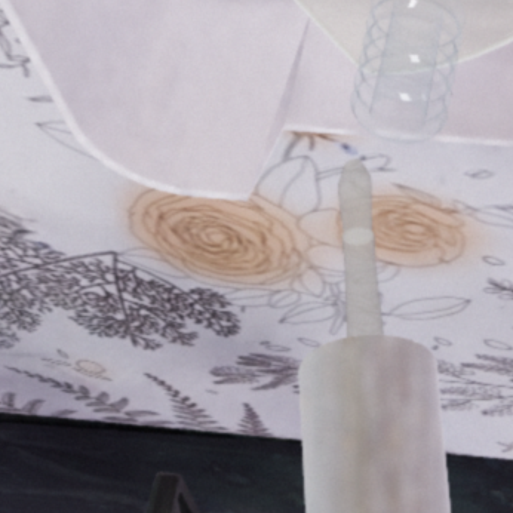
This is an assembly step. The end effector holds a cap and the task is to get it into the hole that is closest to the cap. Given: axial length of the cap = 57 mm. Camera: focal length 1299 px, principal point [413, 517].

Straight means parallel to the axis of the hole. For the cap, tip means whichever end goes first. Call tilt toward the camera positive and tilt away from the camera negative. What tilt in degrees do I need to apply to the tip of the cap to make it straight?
+3°
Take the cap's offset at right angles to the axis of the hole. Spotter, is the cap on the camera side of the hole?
No
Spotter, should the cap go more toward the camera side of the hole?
Yes
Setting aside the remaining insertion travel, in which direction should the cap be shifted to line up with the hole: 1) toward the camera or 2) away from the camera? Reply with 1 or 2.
1
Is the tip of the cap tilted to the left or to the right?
The tip is tilted to the left.
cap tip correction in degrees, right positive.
13
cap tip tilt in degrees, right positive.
-13
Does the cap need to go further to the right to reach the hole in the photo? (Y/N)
Y
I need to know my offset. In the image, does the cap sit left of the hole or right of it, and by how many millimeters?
Left of it, 4 mm
